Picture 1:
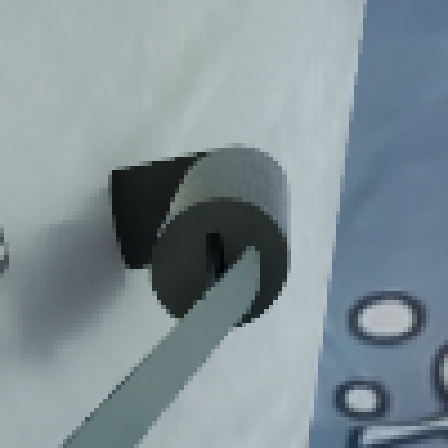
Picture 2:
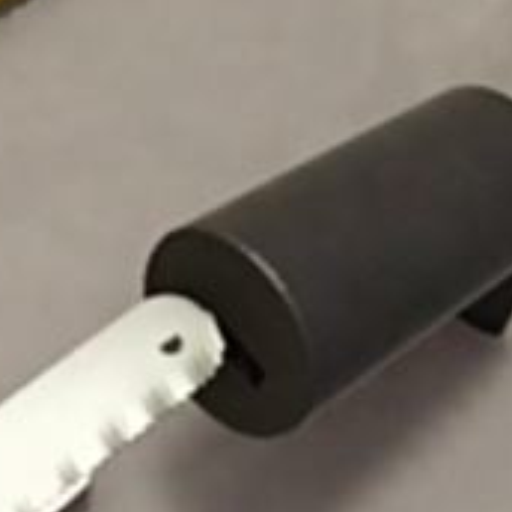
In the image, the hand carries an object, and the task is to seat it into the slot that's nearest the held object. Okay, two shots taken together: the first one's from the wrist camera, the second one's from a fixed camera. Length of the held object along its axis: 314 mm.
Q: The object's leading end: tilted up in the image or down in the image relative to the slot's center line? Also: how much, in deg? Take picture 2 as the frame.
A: up, 5°
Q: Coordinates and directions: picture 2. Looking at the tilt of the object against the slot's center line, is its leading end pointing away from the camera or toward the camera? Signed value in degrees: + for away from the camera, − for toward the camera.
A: -14
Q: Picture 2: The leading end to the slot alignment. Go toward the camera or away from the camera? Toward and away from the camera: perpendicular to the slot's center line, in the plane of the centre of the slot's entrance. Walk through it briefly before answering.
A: Picture 2: leading end at [210, 315], slot at [222, 336]
Picture 1: leading end at [258, 268], slot at [217, 267]
Let g be the gap along the axis, d the offset away from picture 2's camera, and s the offset downward in picture 2
s ≈ -2.8 mm
In picture 2 it looks -0.1 mm out along the axis: 0.81 g + 0.58 d + 0.01 s = -0.1
In picture 1 it looks 7.7 mm across the axis (right is positive): -1.0 d - 0.06 s = 7.7
Solving: g = 5.3 mm, d = -7.5 mm
Answer: away
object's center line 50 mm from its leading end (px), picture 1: [169, 369]
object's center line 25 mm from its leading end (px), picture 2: [34, 447]
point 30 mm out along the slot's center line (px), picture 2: [28, 457]
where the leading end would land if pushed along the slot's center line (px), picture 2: [243, 295]
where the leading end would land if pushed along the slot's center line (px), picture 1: [259, 260]
